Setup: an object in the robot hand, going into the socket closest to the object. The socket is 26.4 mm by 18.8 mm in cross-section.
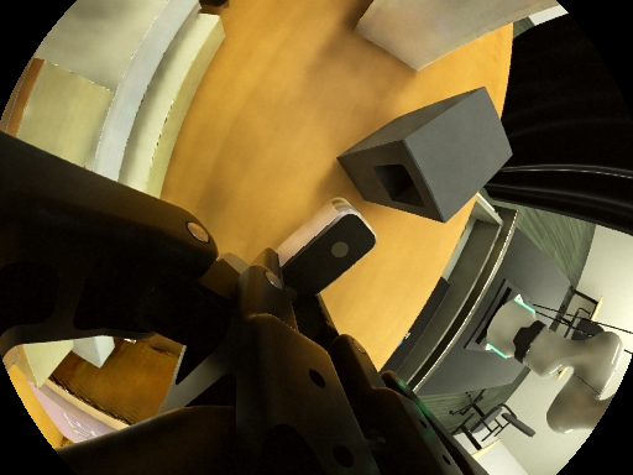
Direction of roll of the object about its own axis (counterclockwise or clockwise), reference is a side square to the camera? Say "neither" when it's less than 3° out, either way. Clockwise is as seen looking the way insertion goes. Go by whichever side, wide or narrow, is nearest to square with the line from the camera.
clockwise

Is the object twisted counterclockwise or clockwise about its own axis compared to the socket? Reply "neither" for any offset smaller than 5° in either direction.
neither

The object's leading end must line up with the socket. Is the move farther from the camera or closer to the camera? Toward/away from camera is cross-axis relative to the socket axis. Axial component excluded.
farther

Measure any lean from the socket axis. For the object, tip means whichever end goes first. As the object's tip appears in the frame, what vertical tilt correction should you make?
Tip tilted down

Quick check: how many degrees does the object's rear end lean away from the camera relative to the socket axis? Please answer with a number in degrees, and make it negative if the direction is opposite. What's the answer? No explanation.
11

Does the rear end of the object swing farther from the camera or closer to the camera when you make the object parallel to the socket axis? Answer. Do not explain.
closer
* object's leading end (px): [359, 214]
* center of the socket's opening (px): [397, 185]
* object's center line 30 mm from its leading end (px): [300, 265]
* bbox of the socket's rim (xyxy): [371, 163, 426, 208]
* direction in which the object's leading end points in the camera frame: [0.73, -0.65, -0.18]
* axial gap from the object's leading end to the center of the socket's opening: 20.2 mm
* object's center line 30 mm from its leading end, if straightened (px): [294, 263]
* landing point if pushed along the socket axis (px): [399, 183]
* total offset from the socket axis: 2.3 mm
